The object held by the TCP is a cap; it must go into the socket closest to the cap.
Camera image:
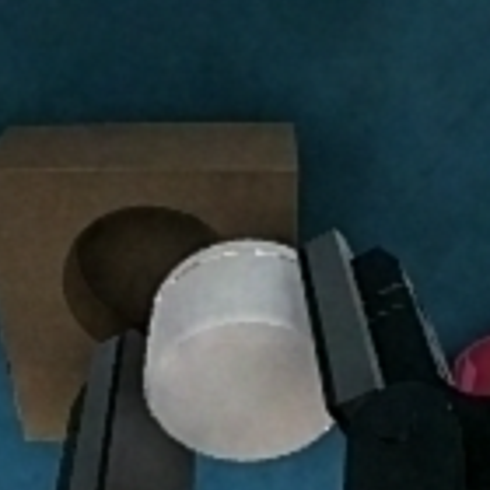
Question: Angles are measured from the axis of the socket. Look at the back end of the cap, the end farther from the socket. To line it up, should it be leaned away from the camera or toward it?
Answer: Toward it

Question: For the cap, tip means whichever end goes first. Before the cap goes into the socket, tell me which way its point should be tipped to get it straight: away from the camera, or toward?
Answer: Away

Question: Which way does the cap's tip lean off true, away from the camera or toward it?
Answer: Toward

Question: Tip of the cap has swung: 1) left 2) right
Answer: 1

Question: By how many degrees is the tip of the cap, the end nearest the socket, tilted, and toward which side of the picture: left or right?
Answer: 4° to the left

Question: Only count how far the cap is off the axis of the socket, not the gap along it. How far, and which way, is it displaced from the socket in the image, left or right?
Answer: 17.2 mm right
